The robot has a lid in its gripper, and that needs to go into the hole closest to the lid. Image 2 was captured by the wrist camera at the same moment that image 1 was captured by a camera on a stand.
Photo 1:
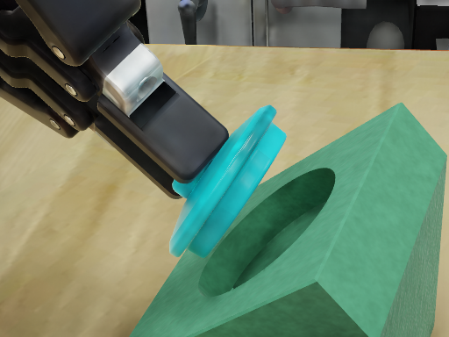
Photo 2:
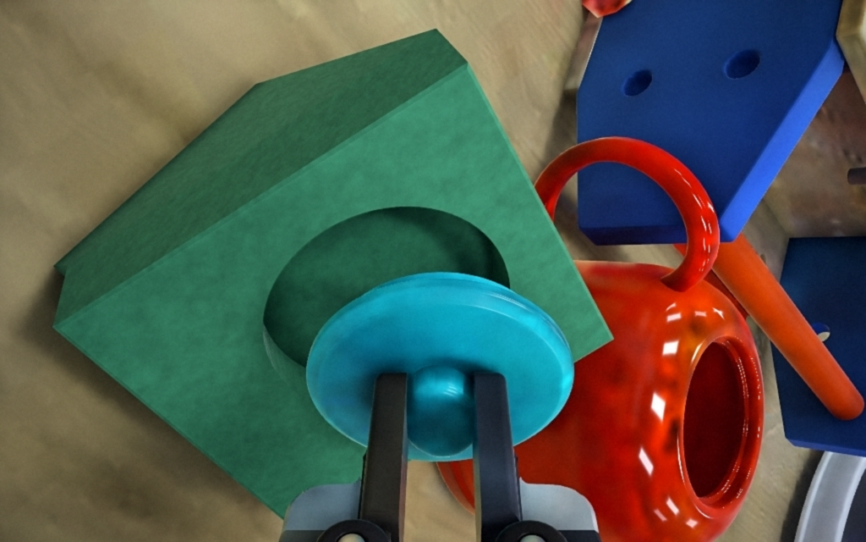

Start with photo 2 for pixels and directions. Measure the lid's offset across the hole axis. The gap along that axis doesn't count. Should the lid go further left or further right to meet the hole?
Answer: left
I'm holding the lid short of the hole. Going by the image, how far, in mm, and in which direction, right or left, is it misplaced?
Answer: 7.6 mm, right
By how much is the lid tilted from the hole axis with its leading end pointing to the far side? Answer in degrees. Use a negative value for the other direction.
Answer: -4.4
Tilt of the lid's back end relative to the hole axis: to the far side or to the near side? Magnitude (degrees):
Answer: 4.4° to the far side
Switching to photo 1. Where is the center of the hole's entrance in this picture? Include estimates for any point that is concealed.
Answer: (265, 230)
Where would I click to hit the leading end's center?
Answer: (245, 196)
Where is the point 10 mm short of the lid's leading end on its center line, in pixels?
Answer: (219, 179)
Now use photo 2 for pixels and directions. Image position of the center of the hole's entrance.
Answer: (390, 317)
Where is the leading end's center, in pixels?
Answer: (438, 349)
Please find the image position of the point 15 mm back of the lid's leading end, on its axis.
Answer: (439, 402)
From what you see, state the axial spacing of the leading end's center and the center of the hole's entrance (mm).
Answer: 14.7
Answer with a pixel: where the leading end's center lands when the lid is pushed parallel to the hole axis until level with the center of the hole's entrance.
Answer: (422, 311)
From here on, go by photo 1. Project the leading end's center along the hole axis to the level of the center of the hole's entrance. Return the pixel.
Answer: (275, 229)
